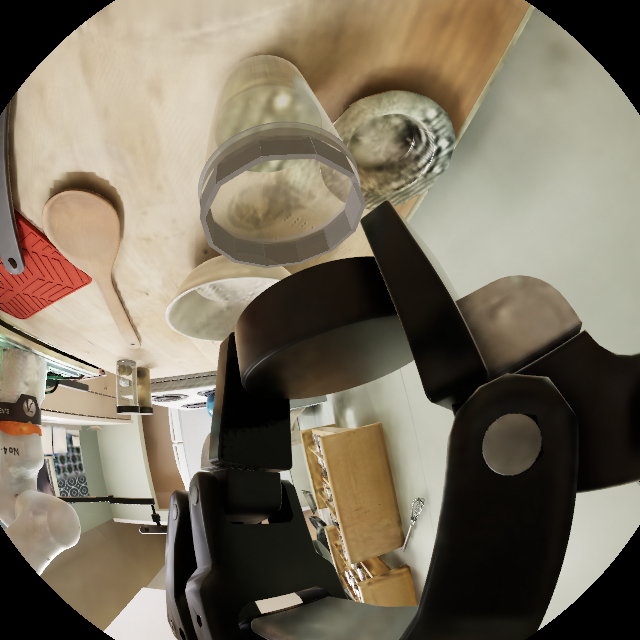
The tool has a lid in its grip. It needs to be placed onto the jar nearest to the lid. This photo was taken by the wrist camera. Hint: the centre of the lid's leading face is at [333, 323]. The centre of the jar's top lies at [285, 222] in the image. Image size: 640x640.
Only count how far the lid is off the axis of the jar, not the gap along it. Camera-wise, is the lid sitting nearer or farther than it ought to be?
farther
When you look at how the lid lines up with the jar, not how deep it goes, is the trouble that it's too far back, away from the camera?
Yes
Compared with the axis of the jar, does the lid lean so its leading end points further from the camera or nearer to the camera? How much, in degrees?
8 degrees further
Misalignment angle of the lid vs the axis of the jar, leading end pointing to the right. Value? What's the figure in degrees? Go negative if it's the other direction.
-3
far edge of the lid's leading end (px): [338, 355]
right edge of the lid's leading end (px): [421, 298]
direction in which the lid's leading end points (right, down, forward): [-0.25, -0.85, 0.46]
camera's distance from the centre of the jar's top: 7.1 cm
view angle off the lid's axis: 64 degrees
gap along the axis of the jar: 26 mm
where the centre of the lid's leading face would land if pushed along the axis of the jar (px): [312, 243]
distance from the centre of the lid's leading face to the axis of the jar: 14 mm
